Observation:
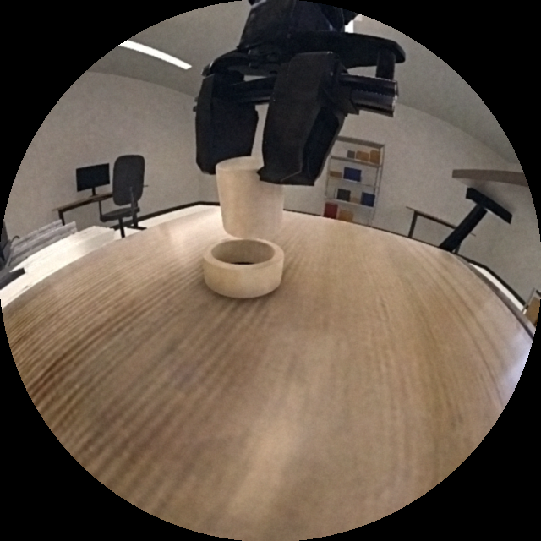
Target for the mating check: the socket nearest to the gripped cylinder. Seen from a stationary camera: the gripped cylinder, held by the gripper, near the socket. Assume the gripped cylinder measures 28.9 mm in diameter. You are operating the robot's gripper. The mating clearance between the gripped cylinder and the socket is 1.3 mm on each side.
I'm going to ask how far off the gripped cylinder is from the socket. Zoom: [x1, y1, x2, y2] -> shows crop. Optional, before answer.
[160, 130, 350, 320]
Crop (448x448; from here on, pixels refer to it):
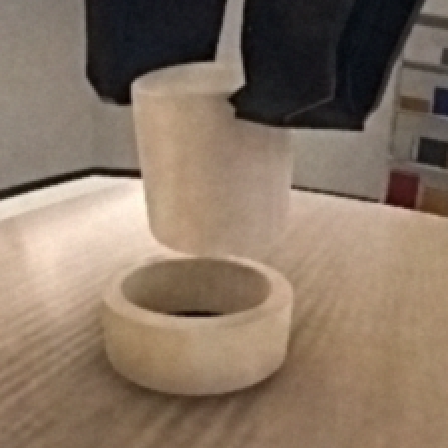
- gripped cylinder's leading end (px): [219, 217]
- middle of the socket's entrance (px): [196, 281]
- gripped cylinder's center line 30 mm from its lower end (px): [213, 74]
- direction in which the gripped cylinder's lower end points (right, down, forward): [-0.01, 0.70, 0.71]
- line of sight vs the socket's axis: 68°
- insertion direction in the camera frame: [-0.07, 0.88, 0.47]
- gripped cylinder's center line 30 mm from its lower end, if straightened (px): [227, 72]
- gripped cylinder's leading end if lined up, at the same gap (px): [198, 220]
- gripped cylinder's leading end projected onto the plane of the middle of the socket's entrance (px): [216, 276]
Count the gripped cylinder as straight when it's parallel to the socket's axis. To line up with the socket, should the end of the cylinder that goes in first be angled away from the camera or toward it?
toward
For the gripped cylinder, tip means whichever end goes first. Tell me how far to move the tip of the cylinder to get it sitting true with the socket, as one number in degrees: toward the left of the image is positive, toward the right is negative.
5°
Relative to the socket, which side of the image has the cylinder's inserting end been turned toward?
Right
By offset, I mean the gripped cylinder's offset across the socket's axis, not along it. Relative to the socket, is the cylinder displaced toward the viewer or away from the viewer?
Away from the viewer
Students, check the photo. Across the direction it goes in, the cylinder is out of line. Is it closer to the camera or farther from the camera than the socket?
Farther
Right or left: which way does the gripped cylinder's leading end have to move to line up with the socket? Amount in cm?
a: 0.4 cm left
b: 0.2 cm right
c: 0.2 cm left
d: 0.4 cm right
a
